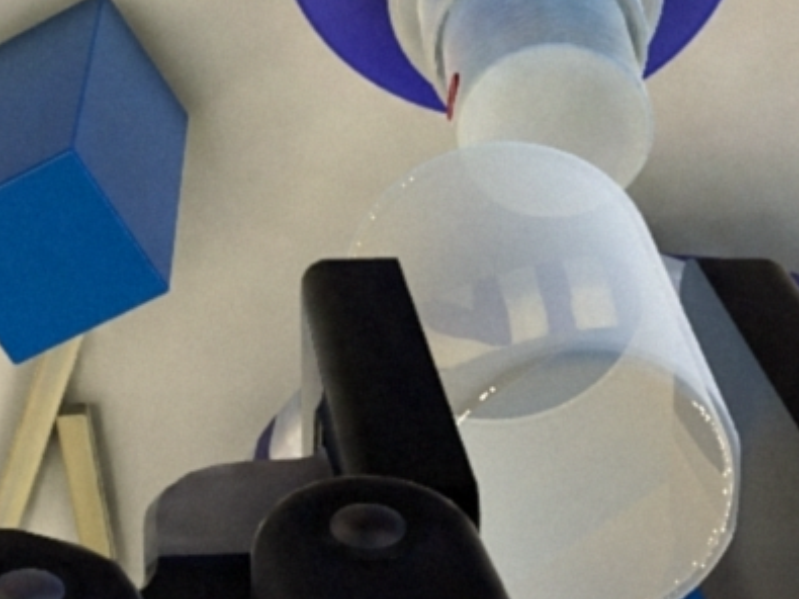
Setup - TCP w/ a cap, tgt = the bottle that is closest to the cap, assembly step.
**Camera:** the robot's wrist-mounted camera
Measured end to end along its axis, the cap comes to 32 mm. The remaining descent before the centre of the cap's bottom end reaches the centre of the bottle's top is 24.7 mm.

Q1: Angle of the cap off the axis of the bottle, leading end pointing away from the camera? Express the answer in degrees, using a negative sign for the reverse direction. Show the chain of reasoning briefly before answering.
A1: If it were straight, the cap would be seen about 31° from end-on
It's seen about 27° from end-on
Its tail end leans 31 - 27 = 4° nearer to the camera, so its leading end points further from the camera
Final answer: +4
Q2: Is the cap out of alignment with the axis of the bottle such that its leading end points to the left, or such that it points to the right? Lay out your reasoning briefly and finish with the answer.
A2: Leading end at [499, 286]
30 mm back along its center line: [577, 485]
If it were straight, that would be at [528, 524]
The difference has a component of 55.2 px to the right
At about 15.38 px/mm, that's 55.2 / 15.38 = 3.6 mm
Its tail end leans asin(3.6 / 30) = 7° that way, so its leading end points to the left
Final answer: Left
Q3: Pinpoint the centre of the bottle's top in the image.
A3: [553, 134]
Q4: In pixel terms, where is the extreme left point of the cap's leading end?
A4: [344, 314]
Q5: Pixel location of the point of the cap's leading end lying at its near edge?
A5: [474, 143]
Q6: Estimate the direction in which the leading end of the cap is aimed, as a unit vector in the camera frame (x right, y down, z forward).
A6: [0.01, -0.29, 0.96]
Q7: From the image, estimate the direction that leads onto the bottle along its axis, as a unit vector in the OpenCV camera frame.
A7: [0.11, -0.38, 0.92]
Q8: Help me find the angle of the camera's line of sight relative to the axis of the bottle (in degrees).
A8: 28
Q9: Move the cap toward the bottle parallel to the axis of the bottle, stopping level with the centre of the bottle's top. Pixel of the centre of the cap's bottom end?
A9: [481, 139]
